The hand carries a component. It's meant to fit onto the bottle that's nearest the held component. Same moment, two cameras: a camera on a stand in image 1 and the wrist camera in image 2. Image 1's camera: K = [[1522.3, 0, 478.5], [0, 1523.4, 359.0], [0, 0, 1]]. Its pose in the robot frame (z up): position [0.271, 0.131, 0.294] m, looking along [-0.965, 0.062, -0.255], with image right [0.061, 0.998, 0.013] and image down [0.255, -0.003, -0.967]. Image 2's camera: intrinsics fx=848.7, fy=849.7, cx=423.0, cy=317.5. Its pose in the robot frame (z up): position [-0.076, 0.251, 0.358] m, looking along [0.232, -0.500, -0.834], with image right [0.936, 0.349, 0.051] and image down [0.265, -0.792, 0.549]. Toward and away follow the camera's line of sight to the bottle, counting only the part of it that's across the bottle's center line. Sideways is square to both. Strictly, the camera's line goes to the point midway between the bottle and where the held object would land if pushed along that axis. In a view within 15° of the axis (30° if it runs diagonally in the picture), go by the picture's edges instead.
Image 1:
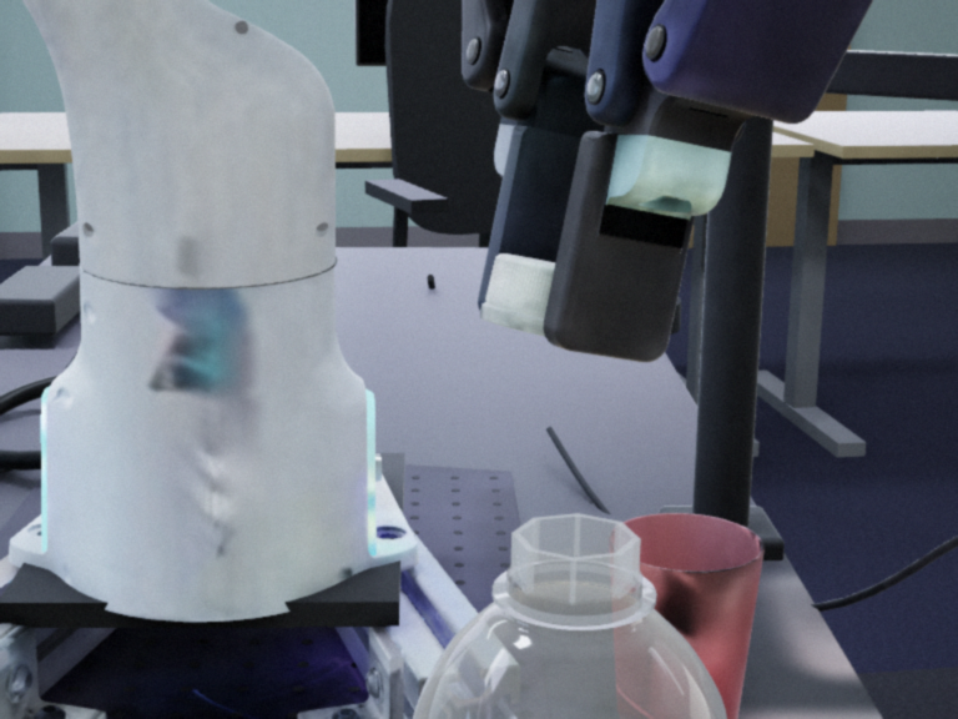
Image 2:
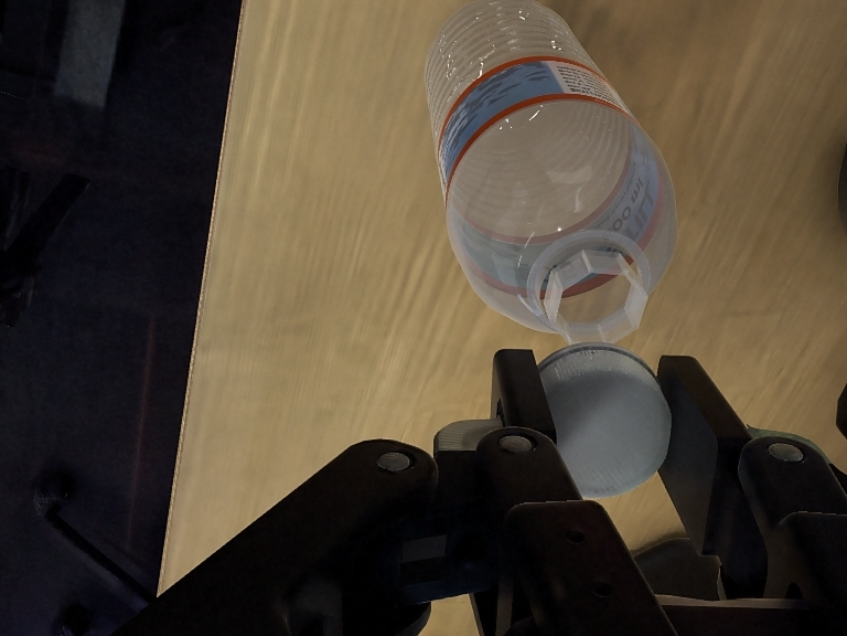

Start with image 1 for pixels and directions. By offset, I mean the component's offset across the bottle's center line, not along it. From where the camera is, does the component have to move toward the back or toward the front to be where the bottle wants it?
front
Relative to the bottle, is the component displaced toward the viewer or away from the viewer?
Away from the viewer
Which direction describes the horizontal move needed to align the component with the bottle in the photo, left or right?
Right
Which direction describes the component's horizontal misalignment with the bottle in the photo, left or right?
Left
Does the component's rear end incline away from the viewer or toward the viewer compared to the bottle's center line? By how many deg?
away, 10 deg
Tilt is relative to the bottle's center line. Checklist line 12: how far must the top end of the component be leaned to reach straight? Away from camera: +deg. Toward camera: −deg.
-10°
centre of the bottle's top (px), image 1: (575, 535)
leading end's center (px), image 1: (556, 333)
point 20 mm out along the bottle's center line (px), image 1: (579, 432)
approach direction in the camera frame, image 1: [-0.01, 0.97, 0.26]
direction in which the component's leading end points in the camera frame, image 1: [-0.20, 0.98, 0.09]
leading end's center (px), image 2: (589, 408)
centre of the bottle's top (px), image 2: (598, 309)
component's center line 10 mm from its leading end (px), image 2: (598, 431)
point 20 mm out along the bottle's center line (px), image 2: (619, 358)
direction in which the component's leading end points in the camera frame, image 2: [0.02, -0.34, 0.94]
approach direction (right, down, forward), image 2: [-0.05, -0.55, 0.83]
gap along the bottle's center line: 36.2 mm
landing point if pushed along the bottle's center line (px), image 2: (556, 310)
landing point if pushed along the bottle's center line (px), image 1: (551, 518)
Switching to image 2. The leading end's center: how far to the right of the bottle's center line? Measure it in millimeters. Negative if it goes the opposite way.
-9.3
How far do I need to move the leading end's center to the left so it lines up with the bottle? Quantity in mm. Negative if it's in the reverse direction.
-9.3
